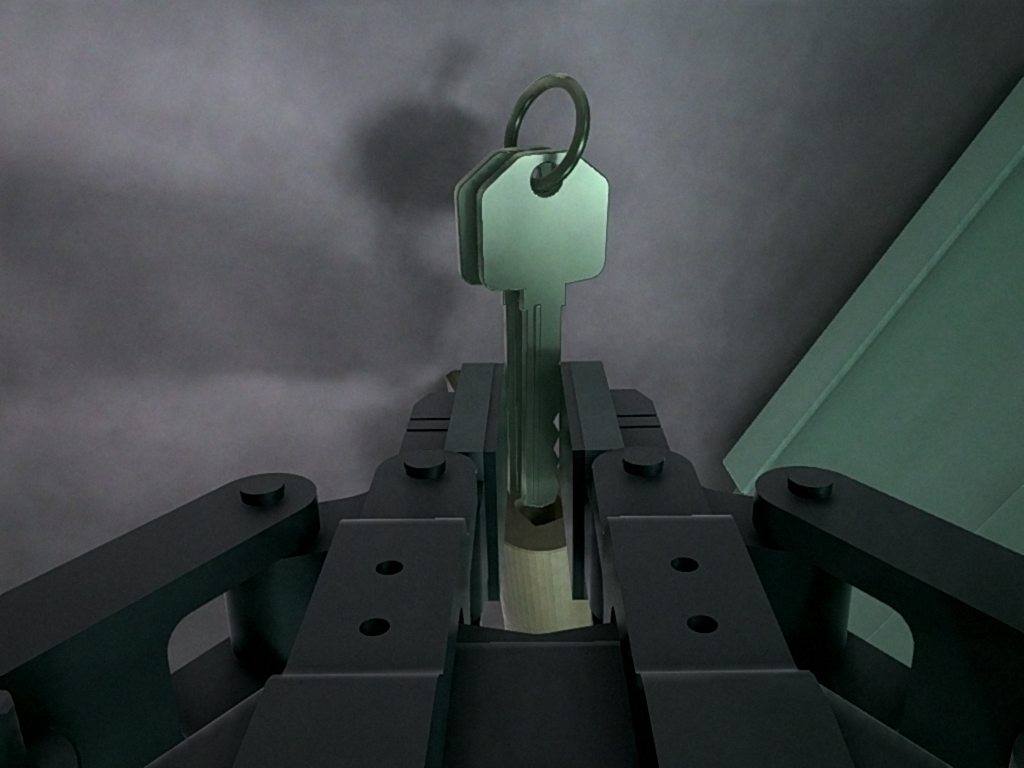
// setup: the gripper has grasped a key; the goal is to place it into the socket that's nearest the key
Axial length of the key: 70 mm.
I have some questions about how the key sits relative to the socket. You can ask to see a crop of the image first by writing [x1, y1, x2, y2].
[390, 290, 660, 560]
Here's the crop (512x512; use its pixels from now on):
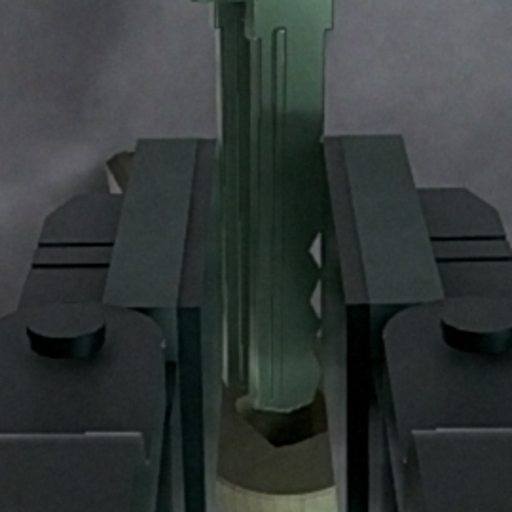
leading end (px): (268, 397)
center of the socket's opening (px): (289, 411)
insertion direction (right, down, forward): [0.08, 0.73, 0.68]
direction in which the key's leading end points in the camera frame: [0.01, 0.89, 0.45]
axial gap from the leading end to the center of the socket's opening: 2 mm
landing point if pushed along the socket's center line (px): (269, 412)
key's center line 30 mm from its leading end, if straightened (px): (241, 151)
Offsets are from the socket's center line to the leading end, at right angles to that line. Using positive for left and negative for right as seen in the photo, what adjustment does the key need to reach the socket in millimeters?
-2 mm
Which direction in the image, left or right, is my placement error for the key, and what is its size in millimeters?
Left, 2 mm
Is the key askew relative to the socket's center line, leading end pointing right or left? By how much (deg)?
left, 5°
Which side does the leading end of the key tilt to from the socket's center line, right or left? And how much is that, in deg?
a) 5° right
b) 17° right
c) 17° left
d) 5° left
d
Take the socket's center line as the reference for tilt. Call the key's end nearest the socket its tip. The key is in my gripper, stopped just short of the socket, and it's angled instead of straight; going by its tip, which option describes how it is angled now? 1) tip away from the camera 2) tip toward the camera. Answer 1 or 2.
2
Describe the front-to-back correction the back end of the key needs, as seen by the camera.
Leaning toward the camera
